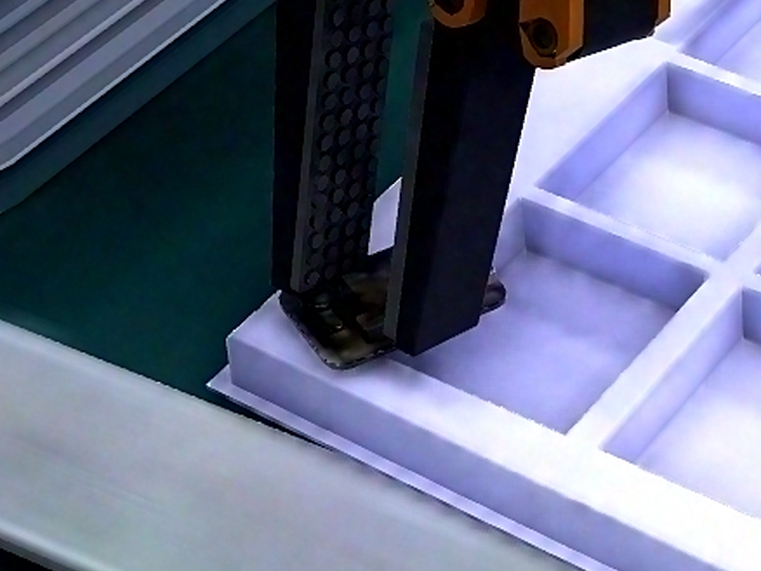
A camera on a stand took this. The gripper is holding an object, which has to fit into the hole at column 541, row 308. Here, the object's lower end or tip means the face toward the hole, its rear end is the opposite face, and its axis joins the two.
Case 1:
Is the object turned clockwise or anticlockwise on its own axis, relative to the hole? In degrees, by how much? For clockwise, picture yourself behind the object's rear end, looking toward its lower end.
26° clockwise

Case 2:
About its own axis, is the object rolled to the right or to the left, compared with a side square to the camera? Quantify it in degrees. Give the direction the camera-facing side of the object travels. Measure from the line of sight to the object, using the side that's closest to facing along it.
23° right
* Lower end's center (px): (394, 299)
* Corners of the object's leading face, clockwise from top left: (272, 297), (449, 228), (514, 301), (333, 376)
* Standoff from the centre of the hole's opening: 2.1 mm
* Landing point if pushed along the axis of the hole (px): (395, 307)
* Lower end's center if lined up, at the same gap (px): (541, 300)
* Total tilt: 1°
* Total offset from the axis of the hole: 29.1 mm
